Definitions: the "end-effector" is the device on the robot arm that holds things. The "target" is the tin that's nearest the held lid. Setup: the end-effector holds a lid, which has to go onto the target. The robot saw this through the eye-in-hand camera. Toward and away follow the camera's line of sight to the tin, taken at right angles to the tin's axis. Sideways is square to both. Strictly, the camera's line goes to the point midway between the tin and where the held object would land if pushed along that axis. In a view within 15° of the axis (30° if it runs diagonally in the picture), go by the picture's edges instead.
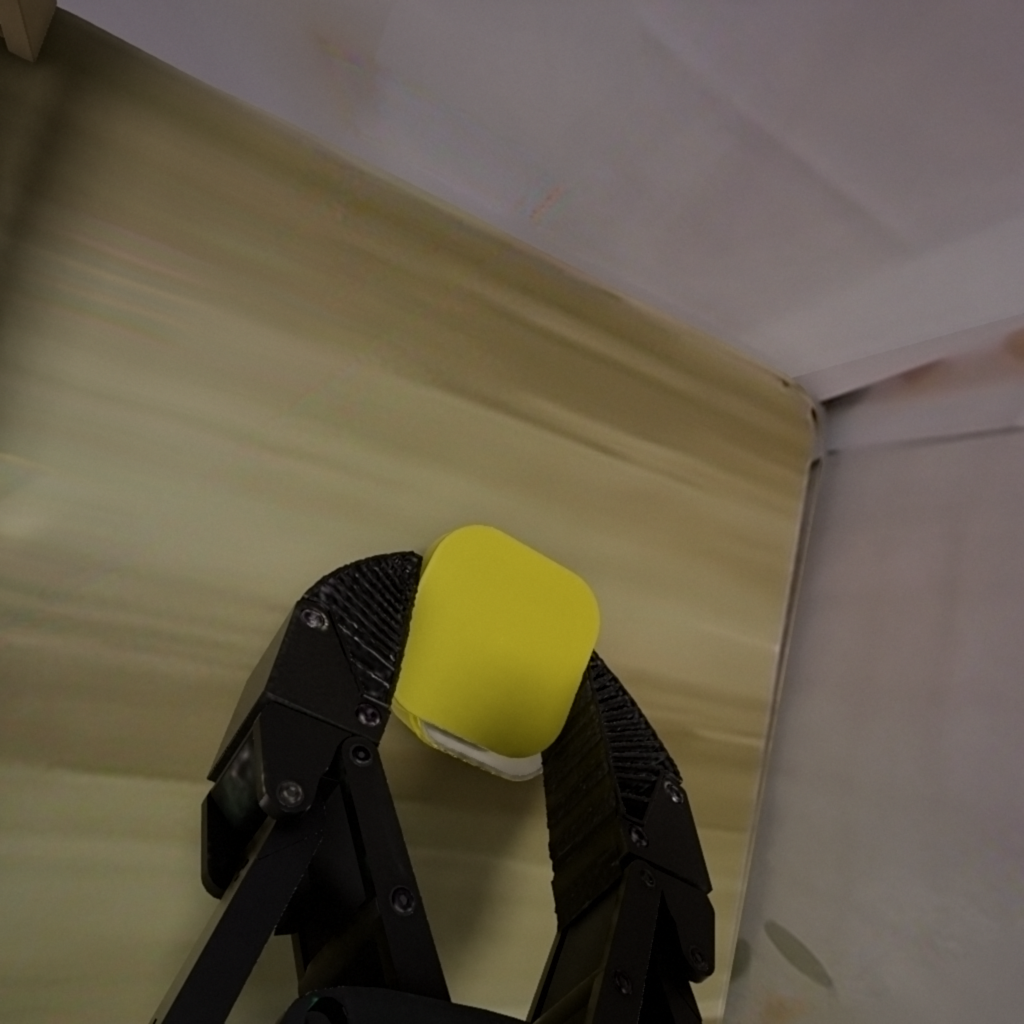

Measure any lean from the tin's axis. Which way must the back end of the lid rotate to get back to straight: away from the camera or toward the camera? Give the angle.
Away from the camera, 5.4°
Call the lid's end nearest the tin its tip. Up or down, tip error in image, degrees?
Down 6.1°
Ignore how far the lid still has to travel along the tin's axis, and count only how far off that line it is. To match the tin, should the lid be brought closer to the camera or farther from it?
Farther
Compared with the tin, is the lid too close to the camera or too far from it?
Too close
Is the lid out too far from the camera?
No
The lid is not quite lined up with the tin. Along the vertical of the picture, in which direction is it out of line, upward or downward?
Upward
